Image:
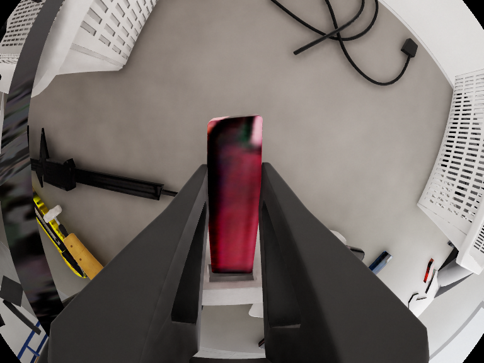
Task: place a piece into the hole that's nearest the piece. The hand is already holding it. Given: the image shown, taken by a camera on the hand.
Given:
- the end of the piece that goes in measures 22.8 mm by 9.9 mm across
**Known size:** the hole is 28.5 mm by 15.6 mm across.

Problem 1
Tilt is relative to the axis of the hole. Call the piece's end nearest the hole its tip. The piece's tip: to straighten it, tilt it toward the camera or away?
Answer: Toward, by 6°.
